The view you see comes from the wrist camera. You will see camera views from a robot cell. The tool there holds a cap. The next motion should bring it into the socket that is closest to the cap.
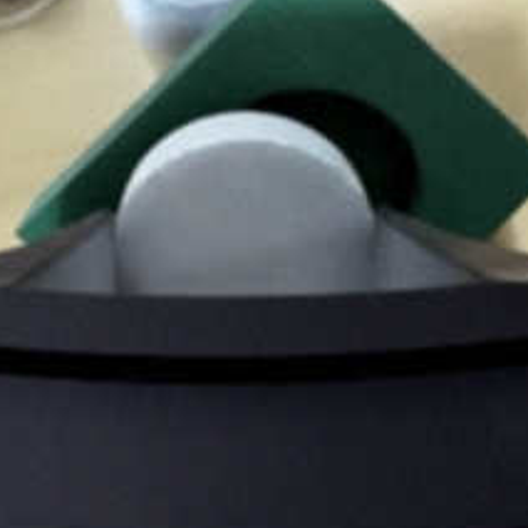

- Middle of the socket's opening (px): (304, 203)
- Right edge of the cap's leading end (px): (368, 217)
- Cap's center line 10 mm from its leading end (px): (245, 249)
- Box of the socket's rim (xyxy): [183, 88, 425, 306]
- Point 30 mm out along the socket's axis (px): (315, 272)
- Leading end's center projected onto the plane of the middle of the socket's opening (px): (244, 205)
